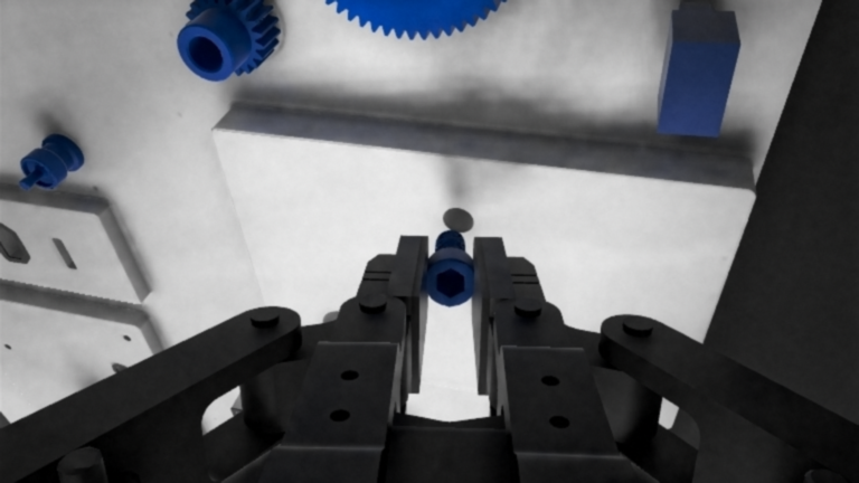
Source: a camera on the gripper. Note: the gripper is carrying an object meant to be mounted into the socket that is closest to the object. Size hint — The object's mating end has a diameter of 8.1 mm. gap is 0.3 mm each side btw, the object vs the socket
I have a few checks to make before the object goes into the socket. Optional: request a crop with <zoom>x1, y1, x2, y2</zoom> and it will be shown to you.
<zoom>340, 150, 540, 350</zoom>
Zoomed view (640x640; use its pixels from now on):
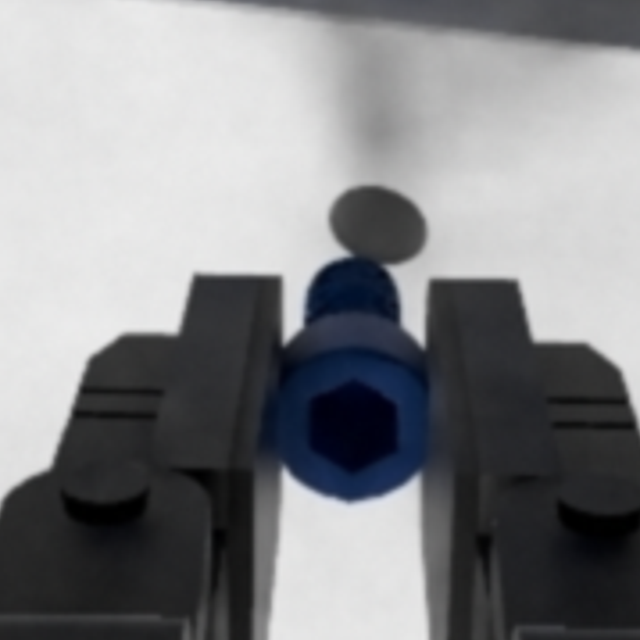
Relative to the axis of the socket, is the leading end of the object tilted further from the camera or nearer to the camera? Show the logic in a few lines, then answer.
If it were straight, the object would be seen about 44° from end-on
It's seen about 20° from end-on
Its rear end leans 44 - 20 = 24° nearer to the camera, so its leading end points further from the camera
Final answer: Further
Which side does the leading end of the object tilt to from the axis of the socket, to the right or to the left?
Left
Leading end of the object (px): (352, 298)
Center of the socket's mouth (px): (377, 226)
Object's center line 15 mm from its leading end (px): (352, 361)
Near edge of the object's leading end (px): (365, 255)
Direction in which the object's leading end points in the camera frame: [0.03, -0.34, 0.94]
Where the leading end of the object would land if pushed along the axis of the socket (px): (377, 229)
